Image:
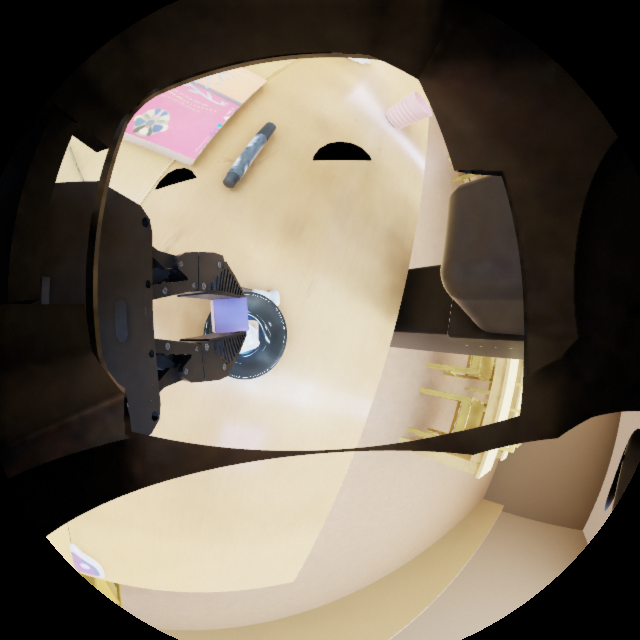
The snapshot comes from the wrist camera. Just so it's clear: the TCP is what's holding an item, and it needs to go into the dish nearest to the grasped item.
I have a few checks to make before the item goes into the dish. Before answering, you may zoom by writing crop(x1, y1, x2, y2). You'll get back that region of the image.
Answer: crop(140, 220, 360, 440)
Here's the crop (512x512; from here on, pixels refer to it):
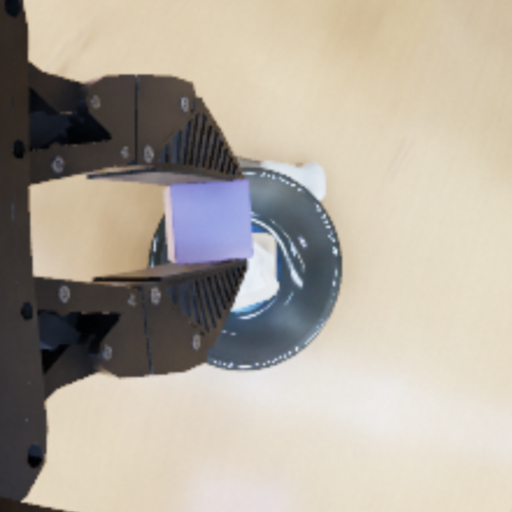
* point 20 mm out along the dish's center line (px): (266, 274)

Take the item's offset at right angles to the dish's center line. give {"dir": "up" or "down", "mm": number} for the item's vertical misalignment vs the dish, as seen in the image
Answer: {"dir": "up", "mm": 17.6}

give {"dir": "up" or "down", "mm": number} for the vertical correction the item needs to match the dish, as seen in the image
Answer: {"dir": "down", "mm": 17.6}
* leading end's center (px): (200, 222)

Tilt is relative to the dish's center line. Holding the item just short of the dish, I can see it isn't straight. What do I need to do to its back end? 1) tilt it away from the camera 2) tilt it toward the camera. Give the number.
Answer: 1

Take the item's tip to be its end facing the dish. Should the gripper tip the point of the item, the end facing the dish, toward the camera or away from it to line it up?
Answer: Toward the camera
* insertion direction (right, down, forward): [-0.58, -0.01, 0.82]
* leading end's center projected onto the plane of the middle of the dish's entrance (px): (190, 222)

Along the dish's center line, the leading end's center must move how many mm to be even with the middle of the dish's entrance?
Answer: Hard to tell at this size: probably 8 to 35 mm. A closer look would settle it.

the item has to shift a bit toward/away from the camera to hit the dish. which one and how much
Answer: away, 31.1 mm
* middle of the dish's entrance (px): (251, 270)
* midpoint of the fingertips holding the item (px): (213, 222)
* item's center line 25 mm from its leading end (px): (211, 221)
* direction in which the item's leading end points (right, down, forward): [-0.51, -0.01, 0.86]
